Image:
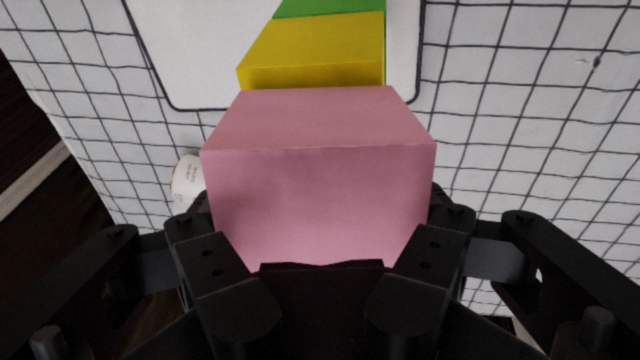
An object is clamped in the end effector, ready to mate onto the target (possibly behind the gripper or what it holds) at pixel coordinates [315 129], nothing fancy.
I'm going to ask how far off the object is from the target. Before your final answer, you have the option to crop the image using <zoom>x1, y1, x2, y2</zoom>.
<zoom>160, 0, 510, 350</zoom>
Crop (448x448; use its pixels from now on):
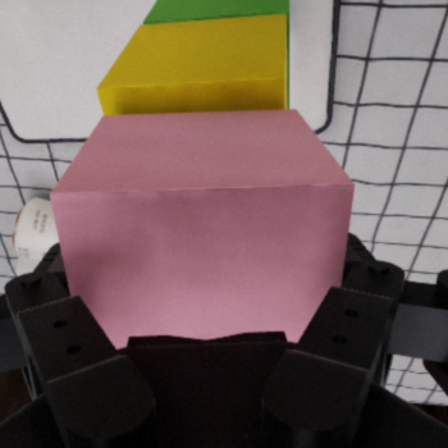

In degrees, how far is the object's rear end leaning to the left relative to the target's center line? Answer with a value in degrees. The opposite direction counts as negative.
-6

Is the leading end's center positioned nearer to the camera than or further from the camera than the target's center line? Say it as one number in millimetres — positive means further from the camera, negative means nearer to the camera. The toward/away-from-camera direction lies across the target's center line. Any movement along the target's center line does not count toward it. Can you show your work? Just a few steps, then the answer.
Leading end at (202, 200), target at (199, 165)
Gap along the axis ≈ 16.0 mm
Pushed straight on, it lands at (208, 177)
Its miss has a component of 9.2 px further from the camera
Scale that way ≈ 1.96 px/mm
Offset = 9.2 / 1.96 = 4.7 mm
Answer: 4.7

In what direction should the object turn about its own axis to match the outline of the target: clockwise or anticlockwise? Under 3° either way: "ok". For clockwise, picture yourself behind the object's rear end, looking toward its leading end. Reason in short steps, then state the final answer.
Across its leading end, its midline runs from (114, 203) to (291, 197)
Matched to the target, that would run from (115, 209) to (291, 191)
So it's rolled about 4° clockwise
Answer: anticlockwise

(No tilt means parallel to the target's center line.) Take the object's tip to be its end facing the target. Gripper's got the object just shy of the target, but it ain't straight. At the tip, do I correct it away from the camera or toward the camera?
Toward

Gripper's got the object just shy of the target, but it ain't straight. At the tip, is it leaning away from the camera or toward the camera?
Away

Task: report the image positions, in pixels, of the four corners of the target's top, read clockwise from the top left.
(94, 87), (286, 77), (286, 230), (135, 229)

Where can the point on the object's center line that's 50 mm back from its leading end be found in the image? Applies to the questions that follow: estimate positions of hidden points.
(205, 270)

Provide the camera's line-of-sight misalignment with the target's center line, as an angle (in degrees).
36°

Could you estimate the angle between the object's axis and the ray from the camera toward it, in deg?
25°

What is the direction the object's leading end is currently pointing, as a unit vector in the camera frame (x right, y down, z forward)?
[-0.02, -0.47, 0.88]

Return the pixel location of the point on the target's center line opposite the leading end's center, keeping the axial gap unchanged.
(192, 188)
